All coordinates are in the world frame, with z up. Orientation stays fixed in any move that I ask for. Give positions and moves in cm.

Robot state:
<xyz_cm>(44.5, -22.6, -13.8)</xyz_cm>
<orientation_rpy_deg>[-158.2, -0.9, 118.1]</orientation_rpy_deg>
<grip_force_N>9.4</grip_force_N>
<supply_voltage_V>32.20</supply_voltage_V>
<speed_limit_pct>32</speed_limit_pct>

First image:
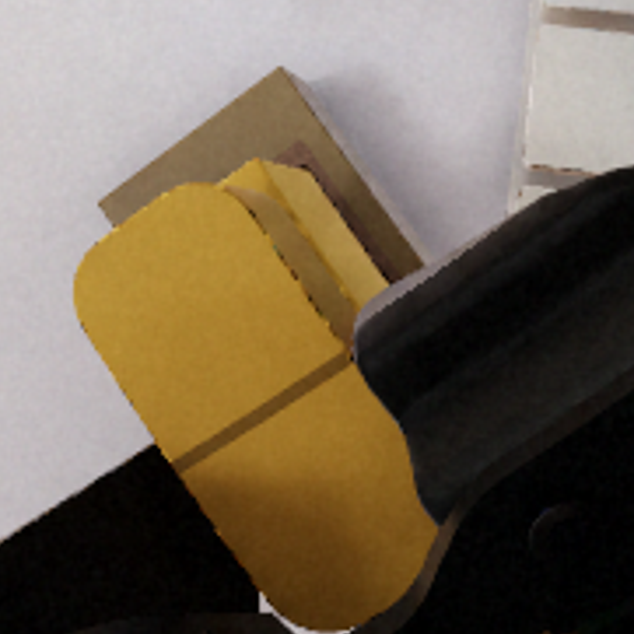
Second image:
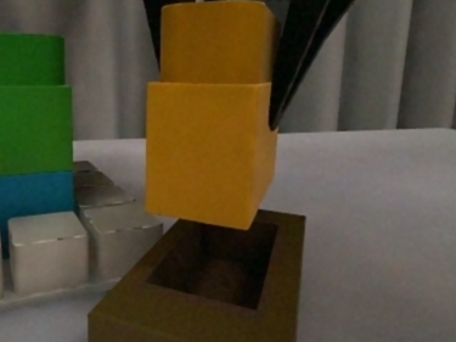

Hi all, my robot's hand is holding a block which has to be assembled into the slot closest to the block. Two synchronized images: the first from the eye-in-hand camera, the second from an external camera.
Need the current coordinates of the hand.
(44.5, -22.6, -13.8)

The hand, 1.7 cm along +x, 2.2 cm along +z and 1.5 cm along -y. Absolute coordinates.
(46.2, -24.1, -11.6)
